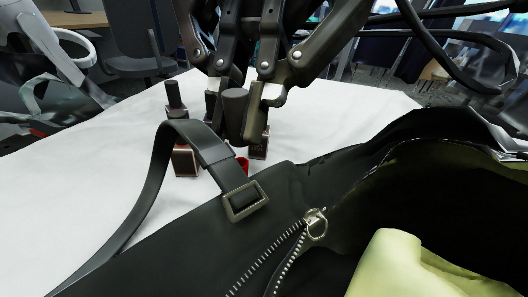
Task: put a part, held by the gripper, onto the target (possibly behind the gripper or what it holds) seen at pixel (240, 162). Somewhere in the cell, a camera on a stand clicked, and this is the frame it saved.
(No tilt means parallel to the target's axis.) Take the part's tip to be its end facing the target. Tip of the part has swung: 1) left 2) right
2
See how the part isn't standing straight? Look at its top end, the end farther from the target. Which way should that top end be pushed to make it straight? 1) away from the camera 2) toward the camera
2
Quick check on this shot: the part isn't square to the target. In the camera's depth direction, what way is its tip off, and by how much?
Toward the camera, 3°
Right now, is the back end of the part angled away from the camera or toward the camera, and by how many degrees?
Away from the camera, 3 degrees
